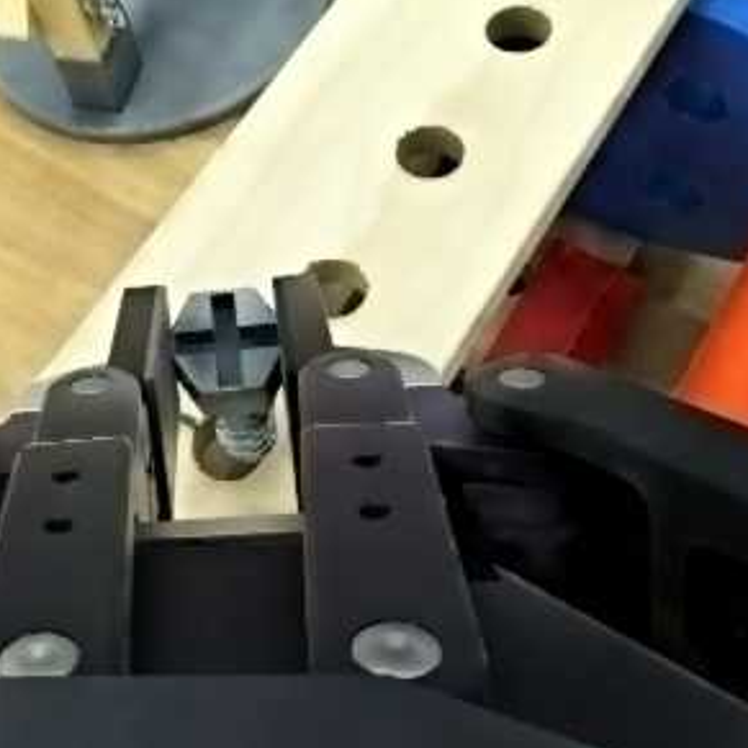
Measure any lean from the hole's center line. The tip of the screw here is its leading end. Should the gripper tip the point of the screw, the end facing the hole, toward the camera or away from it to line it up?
Toward the camera
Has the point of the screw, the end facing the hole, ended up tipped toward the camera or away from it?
Away from it
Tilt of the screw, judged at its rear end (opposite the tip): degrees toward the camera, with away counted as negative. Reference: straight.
7°
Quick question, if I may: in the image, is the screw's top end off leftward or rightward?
It is off 2° rightward.
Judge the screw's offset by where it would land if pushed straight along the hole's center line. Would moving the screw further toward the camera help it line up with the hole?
No
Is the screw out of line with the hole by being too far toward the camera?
Yes
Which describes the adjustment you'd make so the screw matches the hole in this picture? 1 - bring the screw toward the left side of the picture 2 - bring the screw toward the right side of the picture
1
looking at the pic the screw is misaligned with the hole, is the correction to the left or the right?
to the left
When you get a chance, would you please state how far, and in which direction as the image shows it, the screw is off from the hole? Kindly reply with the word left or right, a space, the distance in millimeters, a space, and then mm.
right 4 mm
